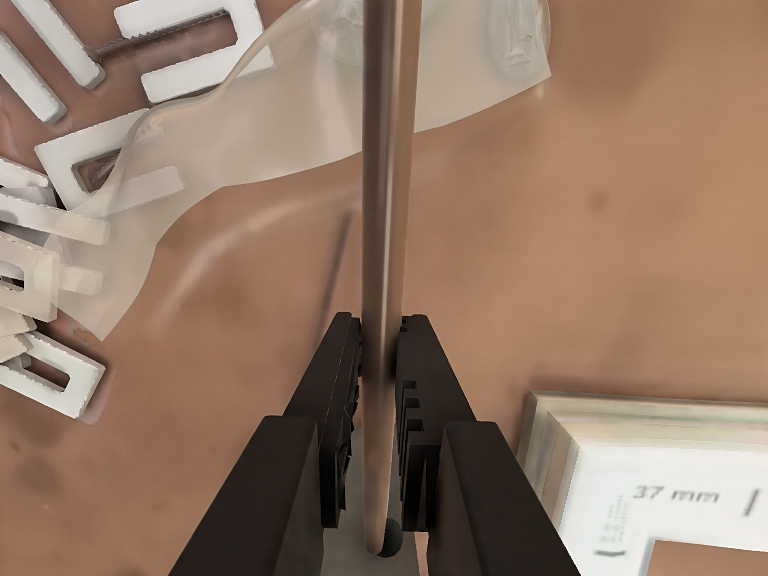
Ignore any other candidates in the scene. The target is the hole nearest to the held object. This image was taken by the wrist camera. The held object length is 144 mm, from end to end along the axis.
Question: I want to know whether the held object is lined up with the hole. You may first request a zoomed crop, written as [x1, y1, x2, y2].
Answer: [310, 396, 490, 576]
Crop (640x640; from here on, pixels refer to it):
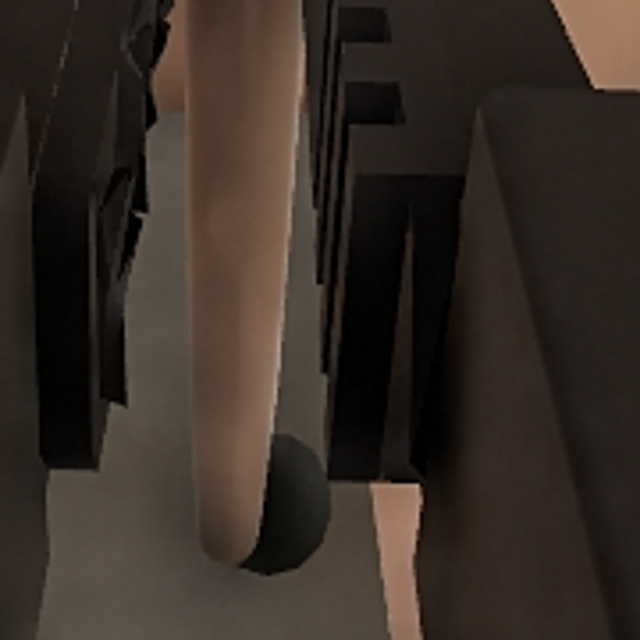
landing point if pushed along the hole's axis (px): (226, 553)
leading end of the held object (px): (227, 535)
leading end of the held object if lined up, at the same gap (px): (264, 478)

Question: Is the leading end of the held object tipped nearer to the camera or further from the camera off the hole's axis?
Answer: further

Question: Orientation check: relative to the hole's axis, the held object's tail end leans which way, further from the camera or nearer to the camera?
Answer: nearer
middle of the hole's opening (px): (263, 496)

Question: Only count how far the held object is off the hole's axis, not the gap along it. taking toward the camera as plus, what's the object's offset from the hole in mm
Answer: +5.2 mm

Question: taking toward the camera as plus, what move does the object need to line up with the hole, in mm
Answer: -5.2 mm
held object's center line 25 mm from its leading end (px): (233, 343)

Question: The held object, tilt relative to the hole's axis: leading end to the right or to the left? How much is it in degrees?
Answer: 1° right

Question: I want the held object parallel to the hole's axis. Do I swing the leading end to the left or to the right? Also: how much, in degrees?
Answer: 1° left
